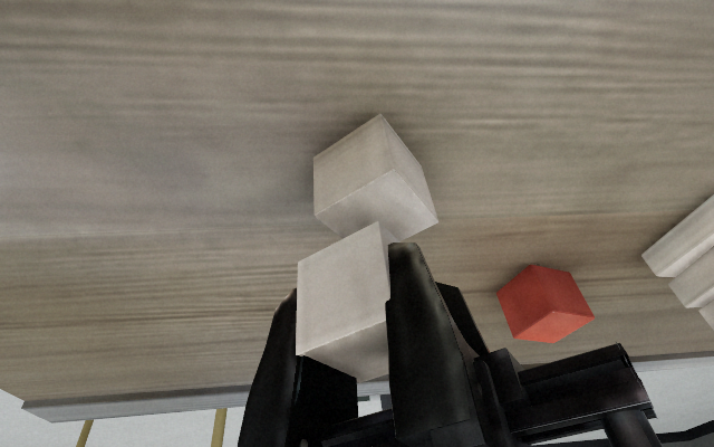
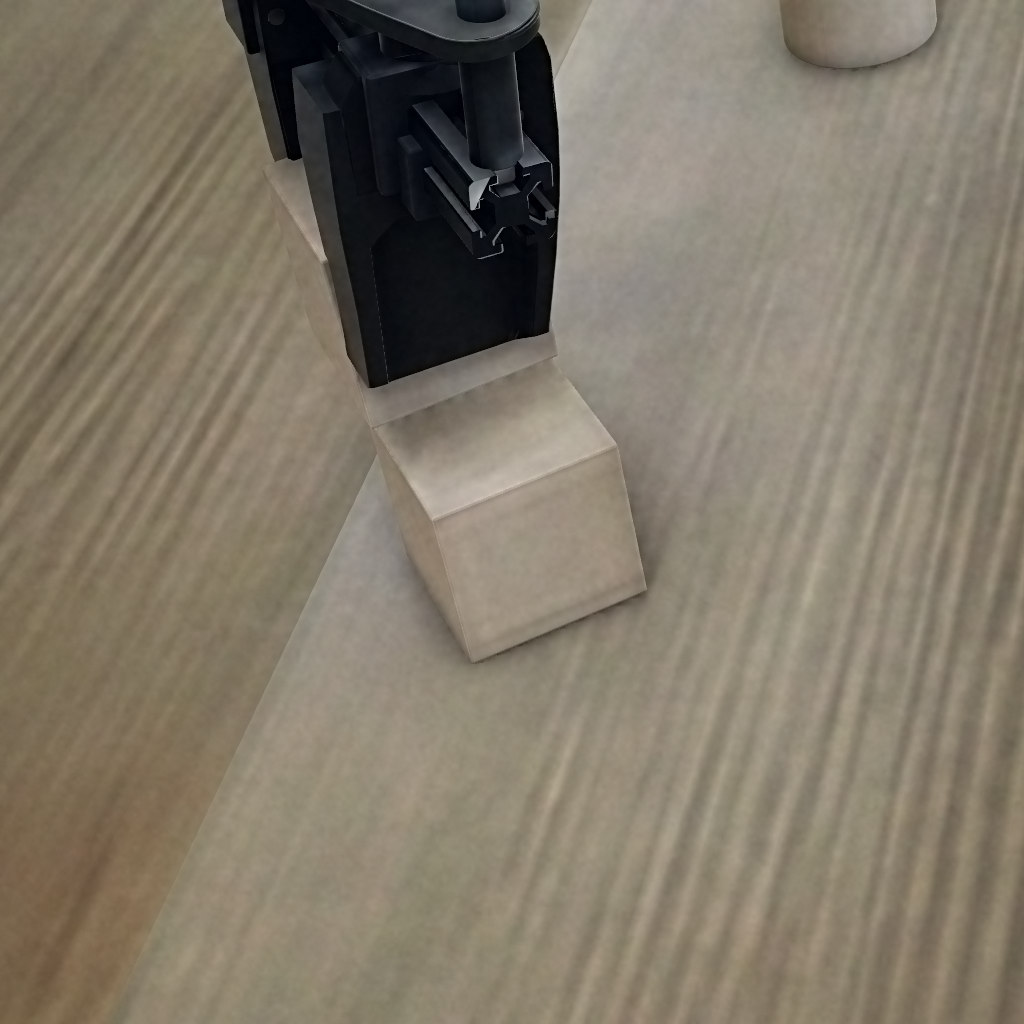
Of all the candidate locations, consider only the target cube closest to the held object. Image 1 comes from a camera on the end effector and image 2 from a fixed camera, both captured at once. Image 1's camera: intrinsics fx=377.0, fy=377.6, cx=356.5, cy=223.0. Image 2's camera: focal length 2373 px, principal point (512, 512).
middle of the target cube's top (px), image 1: (378, 219)
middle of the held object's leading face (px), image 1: (363, 264)
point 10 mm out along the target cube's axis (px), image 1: (382, 244)
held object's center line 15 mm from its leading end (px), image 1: (368, 308)
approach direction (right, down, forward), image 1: [-0.09, -0.74, 0.67]
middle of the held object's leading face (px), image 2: (432, 342)
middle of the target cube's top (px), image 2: (488, 427)
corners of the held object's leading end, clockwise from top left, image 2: (311, 330), (489, 261), (560, 356), (371, 431)
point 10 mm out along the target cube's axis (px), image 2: (474, 372)
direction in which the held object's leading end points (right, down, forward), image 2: [0.19, 0.75, 0.63]
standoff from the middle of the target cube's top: 0.011 m
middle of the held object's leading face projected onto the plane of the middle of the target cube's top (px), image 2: (448, 402)
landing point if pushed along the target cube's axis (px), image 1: (360, 236)

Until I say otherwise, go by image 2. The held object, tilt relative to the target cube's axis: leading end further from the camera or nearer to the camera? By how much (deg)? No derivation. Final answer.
0°

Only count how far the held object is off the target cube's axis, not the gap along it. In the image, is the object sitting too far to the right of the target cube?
No

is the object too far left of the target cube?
yes

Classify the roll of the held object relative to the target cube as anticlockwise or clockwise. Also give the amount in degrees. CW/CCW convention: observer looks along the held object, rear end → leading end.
clockwise, 1°

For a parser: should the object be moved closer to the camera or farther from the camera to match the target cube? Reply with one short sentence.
It should be moved closer to the camera.

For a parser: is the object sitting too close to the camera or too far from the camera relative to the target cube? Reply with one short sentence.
It is too far from the camera.
